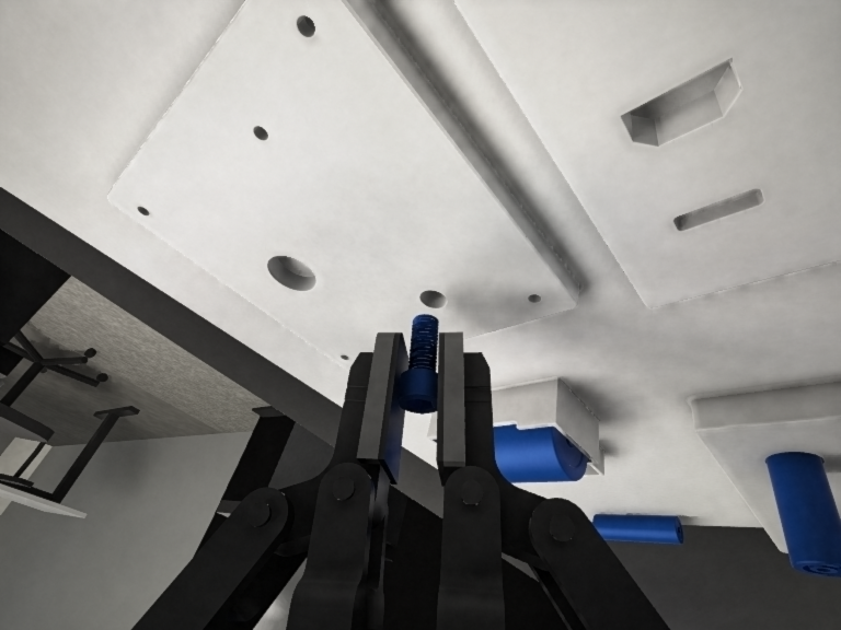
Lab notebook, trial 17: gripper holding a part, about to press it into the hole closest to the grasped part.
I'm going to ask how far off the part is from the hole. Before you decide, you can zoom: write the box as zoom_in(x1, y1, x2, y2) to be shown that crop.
zoom_in(320, 260, 510, 450)
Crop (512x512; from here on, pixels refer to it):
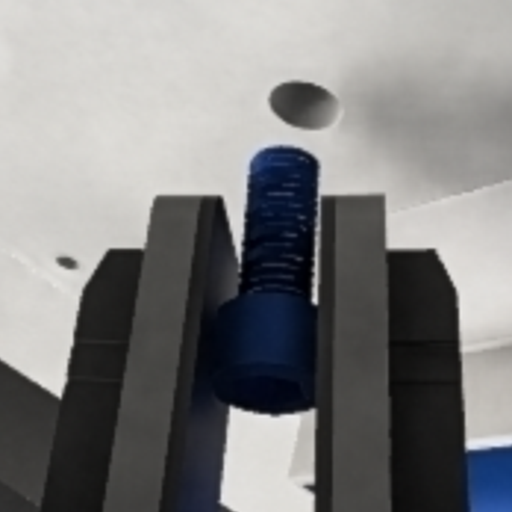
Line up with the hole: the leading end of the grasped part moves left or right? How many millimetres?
right, 0.6 mm
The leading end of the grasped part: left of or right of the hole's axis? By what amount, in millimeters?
left, 0.6 mm
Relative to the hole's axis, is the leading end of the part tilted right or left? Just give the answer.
left
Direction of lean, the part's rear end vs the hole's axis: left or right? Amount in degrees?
right, 9°
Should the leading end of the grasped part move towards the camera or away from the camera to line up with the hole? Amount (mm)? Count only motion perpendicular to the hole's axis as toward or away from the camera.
away, 1.7 mm
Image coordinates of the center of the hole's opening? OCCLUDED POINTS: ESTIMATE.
(305, 106)
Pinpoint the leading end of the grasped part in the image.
(284, 163)
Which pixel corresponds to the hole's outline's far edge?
(299, 128)
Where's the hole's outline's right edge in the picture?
(340, 116)
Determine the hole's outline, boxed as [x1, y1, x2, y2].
[270, 82, 340, 130]
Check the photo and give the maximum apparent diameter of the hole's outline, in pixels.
73 px
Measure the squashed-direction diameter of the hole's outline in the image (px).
45 px
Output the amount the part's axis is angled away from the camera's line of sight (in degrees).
55°
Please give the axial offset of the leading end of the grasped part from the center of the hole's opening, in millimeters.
10.2 mm
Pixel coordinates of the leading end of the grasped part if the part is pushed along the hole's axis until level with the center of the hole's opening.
(302, 96)
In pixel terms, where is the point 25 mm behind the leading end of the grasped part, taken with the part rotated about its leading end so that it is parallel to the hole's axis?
(232, 353)
